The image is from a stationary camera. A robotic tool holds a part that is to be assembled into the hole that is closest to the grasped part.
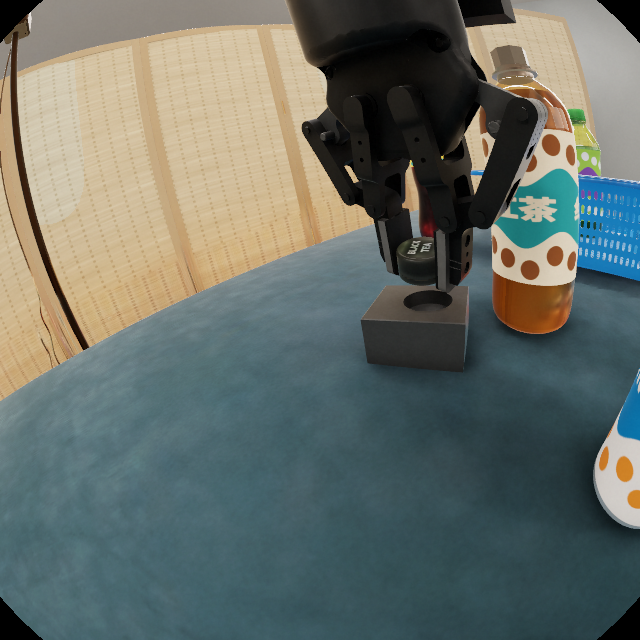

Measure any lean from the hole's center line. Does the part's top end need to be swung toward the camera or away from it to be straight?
The top end needs to be swung away from the camera.

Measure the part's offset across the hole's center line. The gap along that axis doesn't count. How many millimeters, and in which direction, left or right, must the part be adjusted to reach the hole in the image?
1.3 mm, right
